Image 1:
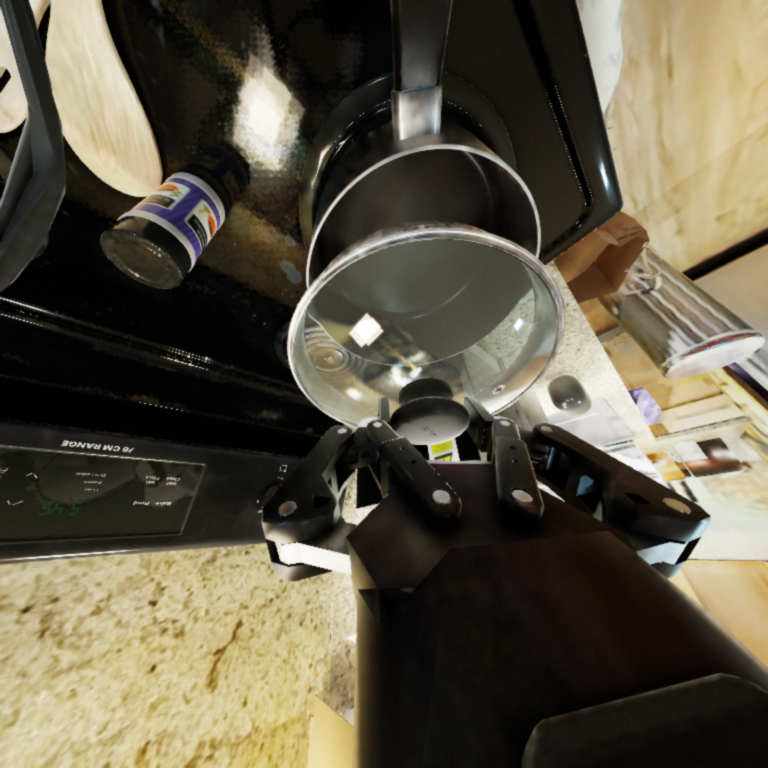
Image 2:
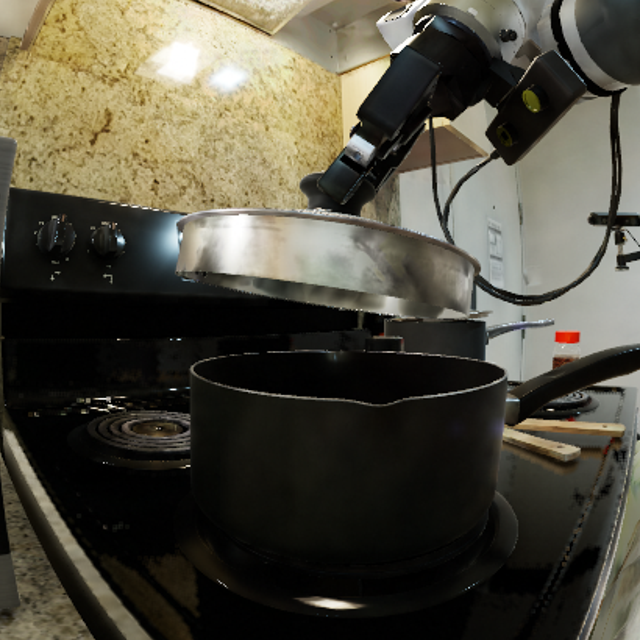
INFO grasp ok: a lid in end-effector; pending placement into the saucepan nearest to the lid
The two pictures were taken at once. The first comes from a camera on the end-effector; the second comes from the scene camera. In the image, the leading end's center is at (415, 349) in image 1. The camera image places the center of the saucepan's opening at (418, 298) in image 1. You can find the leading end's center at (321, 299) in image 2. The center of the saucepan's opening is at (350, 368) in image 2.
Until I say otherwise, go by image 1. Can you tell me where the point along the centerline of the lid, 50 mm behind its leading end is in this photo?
(422, 392)

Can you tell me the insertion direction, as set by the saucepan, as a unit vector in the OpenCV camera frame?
[-0.06, -0.84, 0.54]

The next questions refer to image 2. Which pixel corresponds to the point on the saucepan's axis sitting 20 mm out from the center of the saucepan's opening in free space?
(351, 338)

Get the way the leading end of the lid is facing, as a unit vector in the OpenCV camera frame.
[-0.16, 0.98, -0.10]

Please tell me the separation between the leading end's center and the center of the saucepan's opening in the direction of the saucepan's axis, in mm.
45.7 mm

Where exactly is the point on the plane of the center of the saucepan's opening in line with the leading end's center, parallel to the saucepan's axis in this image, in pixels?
(320, 366)

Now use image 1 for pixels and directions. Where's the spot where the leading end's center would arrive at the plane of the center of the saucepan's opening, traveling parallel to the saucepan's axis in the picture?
(409, 315)

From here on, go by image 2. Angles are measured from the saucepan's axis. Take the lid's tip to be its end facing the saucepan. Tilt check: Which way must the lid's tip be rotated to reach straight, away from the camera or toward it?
The tip must be rotated 3° away from the camera.

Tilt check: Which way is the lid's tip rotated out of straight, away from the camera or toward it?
The tip is rotated 3° toward the camera.

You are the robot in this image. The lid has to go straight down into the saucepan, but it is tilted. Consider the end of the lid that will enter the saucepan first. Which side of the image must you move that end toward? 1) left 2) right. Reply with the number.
2

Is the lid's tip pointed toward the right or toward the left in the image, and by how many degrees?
Toward the left, 8°

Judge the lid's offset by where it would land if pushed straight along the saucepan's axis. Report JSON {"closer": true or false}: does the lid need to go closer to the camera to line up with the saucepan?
{"closer": true}

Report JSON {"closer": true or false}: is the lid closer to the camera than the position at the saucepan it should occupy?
{"closer": false}

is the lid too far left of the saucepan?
yes

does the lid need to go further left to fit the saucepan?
no

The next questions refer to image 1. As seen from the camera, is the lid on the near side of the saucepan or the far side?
far

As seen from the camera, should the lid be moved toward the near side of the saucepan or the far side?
near

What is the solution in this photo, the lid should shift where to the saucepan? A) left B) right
B
